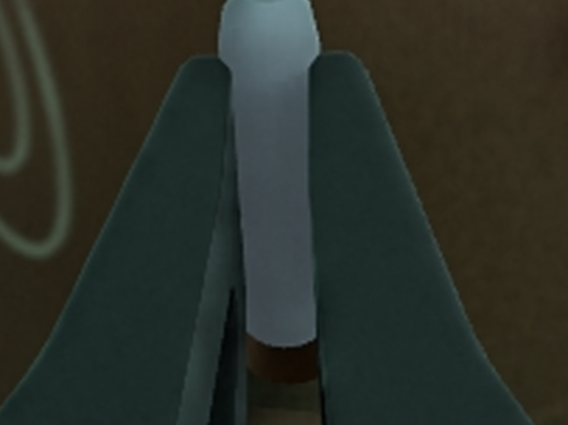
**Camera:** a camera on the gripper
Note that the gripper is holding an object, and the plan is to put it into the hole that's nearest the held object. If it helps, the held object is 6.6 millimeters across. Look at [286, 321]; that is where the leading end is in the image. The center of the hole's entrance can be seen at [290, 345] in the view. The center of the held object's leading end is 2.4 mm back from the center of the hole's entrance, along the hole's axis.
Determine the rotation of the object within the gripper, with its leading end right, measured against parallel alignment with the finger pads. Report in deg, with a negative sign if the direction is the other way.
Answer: 1
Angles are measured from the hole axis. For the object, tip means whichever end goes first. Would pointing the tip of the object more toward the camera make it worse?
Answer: Yes
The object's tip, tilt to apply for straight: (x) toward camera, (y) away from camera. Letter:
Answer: y
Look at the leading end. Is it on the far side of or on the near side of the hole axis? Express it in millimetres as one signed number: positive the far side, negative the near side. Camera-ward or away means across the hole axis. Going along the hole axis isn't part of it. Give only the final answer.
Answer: 0.2
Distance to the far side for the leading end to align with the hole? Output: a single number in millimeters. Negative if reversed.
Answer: -0.2
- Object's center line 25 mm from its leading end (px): [267, 28]
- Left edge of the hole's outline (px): [239, 348]
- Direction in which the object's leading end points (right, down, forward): [0.08, 0.85, 0.53]
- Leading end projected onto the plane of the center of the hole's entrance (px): [287, 343]
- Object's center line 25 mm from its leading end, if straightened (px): [269, 57]
